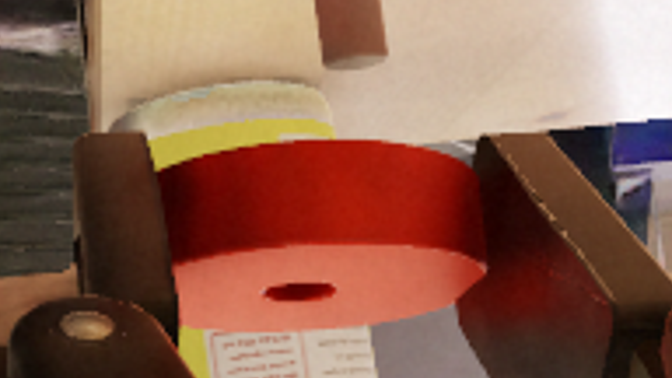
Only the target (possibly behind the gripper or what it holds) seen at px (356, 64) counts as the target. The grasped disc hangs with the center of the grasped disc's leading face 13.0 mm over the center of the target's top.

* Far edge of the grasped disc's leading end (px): [305, 244]
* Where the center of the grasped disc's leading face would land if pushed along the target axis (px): [281, 74]
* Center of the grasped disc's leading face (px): [297, 196]
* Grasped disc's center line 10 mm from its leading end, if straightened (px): [309, 292]
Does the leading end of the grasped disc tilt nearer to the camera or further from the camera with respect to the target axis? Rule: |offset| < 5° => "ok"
Further
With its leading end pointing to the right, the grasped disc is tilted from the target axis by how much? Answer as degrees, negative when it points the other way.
3
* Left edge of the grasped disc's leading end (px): [121, 211]
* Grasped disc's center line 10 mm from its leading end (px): [303, 290]
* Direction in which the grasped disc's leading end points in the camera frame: [-0.03, -0.95, 0.30]
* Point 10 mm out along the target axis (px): [369, 158]
